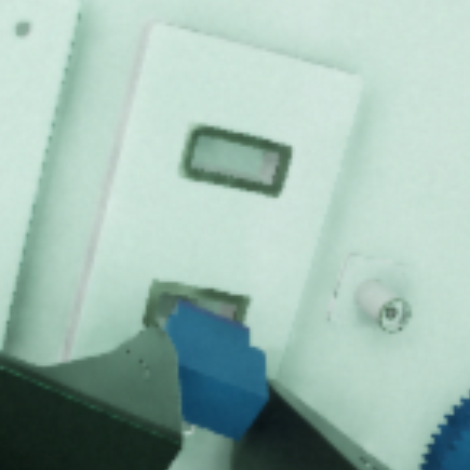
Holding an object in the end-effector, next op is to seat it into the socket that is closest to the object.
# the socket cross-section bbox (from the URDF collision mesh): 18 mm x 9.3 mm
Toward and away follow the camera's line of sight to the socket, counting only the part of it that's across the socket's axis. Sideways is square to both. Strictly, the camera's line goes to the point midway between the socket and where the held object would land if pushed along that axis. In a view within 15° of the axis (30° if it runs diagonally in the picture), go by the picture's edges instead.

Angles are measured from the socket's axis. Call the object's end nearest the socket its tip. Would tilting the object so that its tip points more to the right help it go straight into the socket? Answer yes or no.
no
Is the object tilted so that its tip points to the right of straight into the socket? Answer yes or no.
yes
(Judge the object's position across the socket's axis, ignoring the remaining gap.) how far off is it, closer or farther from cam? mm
closer, 2.5 mm
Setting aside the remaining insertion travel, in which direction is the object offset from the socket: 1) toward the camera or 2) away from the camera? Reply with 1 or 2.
1
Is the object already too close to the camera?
Yes
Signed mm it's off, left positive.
-1.6 mm
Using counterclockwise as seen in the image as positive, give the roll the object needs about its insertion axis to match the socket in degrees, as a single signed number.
6
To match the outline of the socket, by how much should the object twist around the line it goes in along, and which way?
Anticlockwise, 6°.
